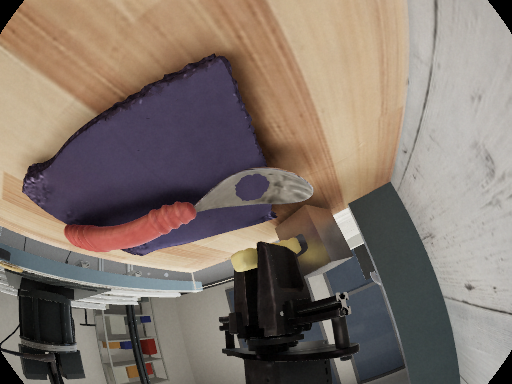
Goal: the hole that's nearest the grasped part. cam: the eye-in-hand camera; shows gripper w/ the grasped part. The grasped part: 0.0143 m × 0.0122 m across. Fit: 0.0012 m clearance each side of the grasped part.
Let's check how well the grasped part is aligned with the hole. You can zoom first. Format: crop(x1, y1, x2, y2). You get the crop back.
crop(230, 200, 330, 300)
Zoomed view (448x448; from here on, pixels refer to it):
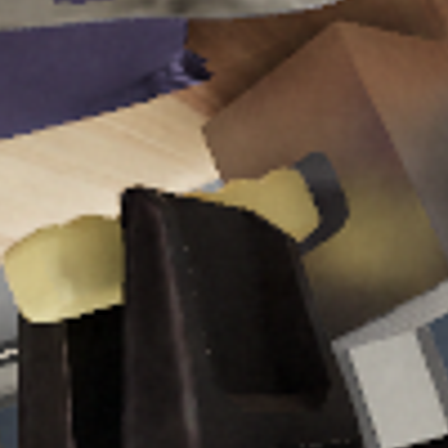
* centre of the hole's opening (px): [303, 206]
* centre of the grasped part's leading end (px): [286, 210]
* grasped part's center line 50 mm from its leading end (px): [56, 269]
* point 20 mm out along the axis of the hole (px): [224, 210]
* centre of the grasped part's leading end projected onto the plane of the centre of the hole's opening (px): [292, 210]
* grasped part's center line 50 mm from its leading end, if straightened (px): [48, 217]
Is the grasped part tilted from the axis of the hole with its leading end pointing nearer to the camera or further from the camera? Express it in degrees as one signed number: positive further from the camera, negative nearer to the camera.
1
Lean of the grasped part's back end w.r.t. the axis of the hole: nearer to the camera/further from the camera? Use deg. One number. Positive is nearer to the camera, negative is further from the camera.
1
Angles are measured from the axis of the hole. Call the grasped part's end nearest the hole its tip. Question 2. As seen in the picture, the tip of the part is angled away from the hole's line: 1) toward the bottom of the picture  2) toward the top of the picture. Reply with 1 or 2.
2
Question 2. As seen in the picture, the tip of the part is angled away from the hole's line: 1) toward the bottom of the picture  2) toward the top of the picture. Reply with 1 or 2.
2
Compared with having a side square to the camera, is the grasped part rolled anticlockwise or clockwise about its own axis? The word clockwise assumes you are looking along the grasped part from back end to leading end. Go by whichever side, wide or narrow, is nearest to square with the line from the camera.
anticlockwise
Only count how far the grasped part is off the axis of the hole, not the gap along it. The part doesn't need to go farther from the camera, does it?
No, it doesn't.
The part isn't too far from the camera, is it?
Yes, it is.
